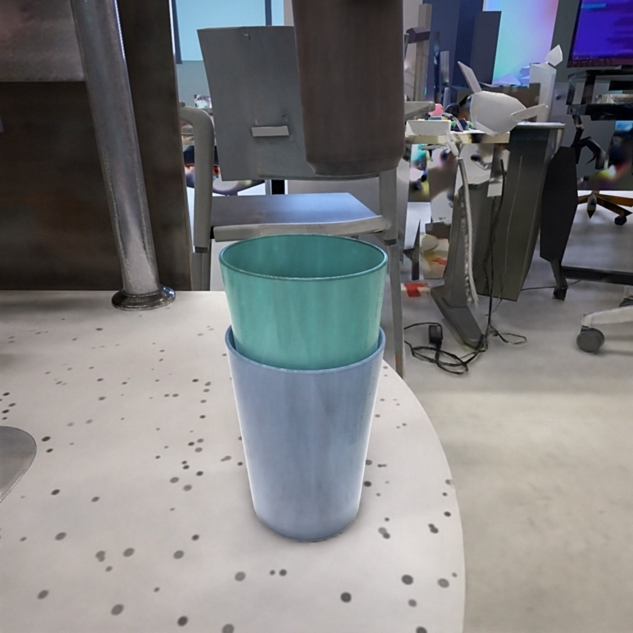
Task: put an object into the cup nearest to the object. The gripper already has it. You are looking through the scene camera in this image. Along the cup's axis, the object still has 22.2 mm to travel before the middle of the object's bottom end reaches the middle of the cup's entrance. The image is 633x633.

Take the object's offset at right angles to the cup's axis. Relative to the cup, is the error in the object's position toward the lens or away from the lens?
Away from the lens

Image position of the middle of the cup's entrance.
(304, 254)

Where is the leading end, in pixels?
(355, 169)

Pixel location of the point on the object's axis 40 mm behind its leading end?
(347, 4)

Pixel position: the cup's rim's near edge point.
(299, 279)

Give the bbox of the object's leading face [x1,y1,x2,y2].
[312, 163, 400, 176]

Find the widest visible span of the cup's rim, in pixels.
159 px

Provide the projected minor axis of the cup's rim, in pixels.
45 px

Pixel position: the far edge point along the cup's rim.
(307, 234)

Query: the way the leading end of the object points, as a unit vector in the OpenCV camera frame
[0.09, 0.91, 0.40]

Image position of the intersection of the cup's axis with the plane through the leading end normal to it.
(303, 173)
